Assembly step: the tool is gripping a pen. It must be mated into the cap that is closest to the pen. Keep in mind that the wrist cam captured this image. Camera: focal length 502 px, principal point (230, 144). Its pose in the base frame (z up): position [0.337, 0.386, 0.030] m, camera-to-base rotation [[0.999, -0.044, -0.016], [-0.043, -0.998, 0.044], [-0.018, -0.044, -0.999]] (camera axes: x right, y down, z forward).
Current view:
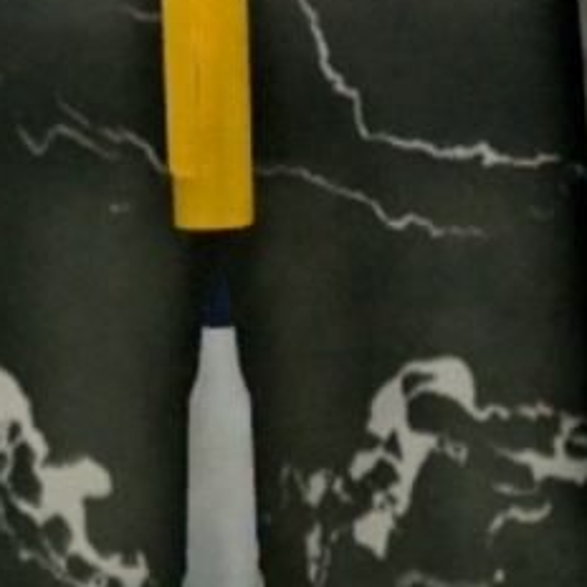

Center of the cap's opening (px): (214, 224)
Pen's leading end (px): (217, 270)
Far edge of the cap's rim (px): (214, 220)
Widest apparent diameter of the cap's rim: 66 px
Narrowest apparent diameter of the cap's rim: 8 px
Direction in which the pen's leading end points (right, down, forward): [-0.02, -0.97, 0.23]
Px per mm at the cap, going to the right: 7.1
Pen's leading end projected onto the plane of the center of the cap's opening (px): (215, 224)
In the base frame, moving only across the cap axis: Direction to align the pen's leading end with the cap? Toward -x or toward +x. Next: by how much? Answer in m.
0.000 m
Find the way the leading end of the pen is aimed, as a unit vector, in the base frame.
[0.01, 0.98, -0.19]
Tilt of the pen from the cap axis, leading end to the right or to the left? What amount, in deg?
Right, 1°
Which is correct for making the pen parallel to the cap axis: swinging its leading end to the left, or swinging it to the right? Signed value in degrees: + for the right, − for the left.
-1
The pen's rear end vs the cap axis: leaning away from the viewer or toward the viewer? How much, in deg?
Toward, 11°
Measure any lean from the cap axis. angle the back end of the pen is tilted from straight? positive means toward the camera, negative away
+11°
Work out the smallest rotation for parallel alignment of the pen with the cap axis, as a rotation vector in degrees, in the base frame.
[11, 0, 1]
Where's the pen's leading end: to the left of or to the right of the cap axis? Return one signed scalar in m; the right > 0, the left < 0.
0.000
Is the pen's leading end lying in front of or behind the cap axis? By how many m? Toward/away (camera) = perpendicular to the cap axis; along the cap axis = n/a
Hard to tell from this view: probably between 0.004 m in front and 0.009 m behind. A closer look or another angle would help.
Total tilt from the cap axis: 11°
